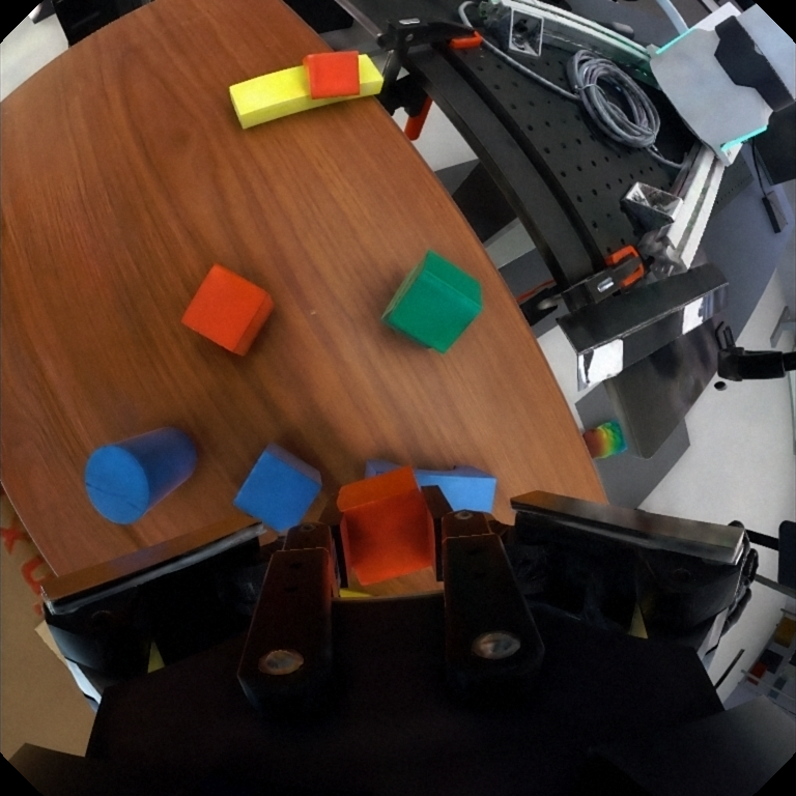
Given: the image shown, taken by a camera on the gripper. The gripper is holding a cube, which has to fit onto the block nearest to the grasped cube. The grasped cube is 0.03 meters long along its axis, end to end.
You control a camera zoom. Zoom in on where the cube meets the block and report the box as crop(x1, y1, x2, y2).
crop(160, 300, 640, 780)
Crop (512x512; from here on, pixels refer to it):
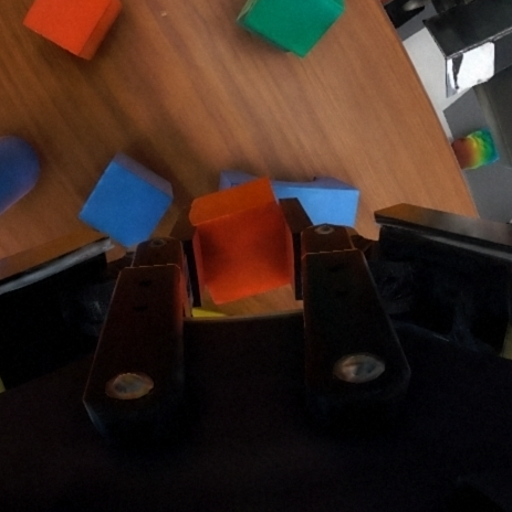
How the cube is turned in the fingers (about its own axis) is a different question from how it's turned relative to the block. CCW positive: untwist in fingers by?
-13°
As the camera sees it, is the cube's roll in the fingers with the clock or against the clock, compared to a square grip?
against the clock
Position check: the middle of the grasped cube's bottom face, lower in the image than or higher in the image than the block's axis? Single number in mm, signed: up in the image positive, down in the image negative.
6
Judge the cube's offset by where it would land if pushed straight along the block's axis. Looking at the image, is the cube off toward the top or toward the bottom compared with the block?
It's off toward the top of the image.
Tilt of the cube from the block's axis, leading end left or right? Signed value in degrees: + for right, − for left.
11
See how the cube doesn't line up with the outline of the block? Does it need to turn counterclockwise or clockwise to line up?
clockwise
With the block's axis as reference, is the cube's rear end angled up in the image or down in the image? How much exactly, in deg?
1 deg down
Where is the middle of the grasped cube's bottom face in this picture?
(242, 222)
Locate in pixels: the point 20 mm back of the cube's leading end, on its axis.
(243, 242)
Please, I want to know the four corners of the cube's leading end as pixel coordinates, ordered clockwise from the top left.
(192, 198), (267, 175), (290, 242), (218, 264)
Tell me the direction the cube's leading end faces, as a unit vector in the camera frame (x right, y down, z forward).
[-0.04, -0.05, 1.00]
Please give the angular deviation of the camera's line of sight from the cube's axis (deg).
20
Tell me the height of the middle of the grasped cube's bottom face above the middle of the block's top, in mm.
16
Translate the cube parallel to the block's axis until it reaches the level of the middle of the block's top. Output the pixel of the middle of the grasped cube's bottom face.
(234, 209)
